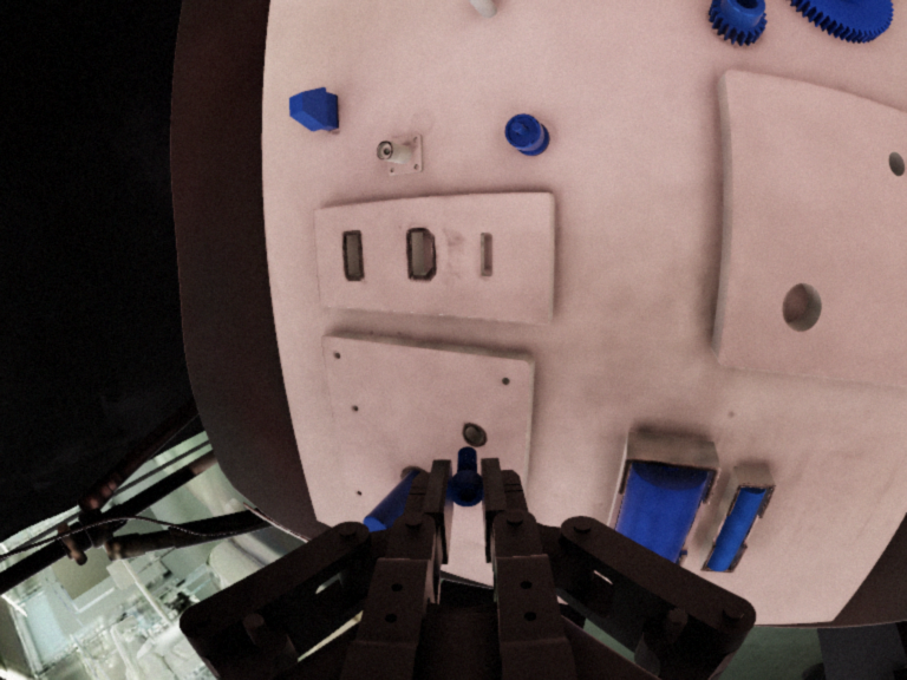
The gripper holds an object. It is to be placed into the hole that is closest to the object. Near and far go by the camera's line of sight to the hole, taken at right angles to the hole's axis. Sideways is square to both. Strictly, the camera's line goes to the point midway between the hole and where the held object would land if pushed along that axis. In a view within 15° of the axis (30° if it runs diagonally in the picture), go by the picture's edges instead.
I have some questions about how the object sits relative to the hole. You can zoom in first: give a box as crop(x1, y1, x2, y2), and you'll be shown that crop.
crop(400, 390, 520, 510)
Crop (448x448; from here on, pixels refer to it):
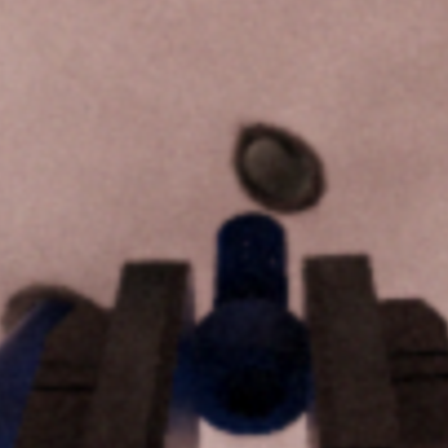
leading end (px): (251, 238)
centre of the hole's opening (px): (276, 170)
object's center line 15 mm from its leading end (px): (250, 315)
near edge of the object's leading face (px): (268, 212)
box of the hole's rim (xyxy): [243, 138, 310, 201]
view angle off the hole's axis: 37°
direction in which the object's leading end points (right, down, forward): [0.03, -0.31, 0.95]
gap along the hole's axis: 12 mm
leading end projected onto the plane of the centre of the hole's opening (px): (288, 190)
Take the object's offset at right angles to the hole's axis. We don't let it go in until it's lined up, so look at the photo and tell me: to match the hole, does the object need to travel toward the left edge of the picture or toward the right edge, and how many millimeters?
Toward the left edge, 3 mm
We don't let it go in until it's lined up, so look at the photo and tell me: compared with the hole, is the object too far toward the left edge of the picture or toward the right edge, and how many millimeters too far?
Toward the right edge, 3 mm
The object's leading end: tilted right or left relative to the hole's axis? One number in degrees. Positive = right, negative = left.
-20
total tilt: 23°
